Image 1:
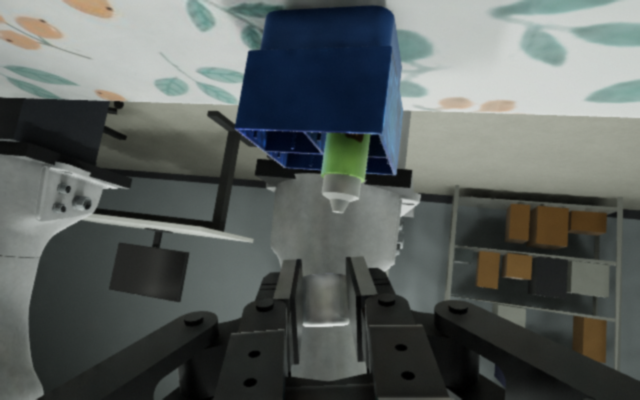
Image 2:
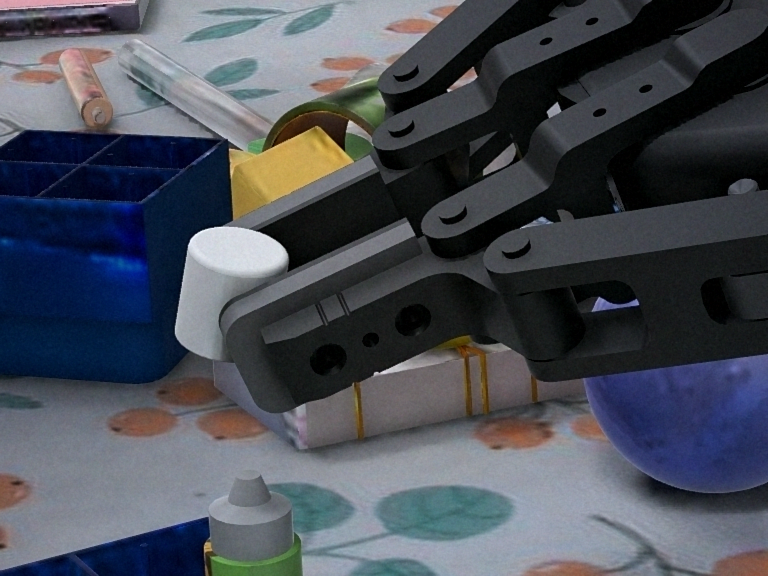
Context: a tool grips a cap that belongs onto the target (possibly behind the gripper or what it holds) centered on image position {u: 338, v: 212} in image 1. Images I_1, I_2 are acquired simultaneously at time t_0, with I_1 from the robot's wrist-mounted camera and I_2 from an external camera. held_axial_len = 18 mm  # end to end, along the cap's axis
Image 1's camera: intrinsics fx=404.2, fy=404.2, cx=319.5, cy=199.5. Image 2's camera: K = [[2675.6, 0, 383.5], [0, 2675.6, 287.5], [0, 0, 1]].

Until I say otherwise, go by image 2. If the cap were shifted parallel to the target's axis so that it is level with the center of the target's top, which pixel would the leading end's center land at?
(232, 472)

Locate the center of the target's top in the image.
(248, 474)

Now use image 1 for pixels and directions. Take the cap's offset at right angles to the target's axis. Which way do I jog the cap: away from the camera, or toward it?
toward

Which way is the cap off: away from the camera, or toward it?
away

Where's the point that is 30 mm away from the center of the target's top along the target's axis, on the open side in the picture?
(328, 288)

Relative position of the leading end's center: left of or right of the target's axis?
Left

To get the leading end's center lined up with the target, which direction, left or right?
Right

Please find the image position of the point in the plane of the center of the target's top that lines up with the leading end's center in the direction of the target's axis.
(332, 212)

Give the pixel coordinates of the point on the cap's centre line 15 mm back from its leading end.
(325, 316)

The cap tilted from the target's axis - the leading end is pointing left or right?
Left

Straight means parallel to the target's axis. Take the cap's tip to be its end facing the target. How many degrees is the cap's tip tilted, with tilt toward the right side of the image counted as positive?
-10°

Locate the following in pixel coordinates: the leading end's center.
(324, 277)

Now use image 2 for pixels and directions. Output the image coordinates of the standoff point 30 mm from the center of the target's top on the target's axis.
(238, 319)

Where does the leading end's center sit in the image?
(224, 338)

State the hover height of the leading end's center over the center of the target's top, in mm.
26.0 mm

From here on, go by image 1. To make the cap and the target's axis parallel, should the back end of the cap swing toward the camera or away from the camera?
Away

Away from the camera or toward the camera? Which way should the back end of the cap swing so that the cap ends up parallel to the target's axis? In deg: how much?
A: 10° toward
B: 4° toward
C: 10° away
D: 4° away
C

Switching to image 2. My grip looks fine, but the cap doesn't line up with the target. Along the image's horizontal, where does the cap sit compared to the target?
To the left of it.

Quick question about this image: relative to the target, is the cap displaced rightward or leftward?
It's displaced leftward.
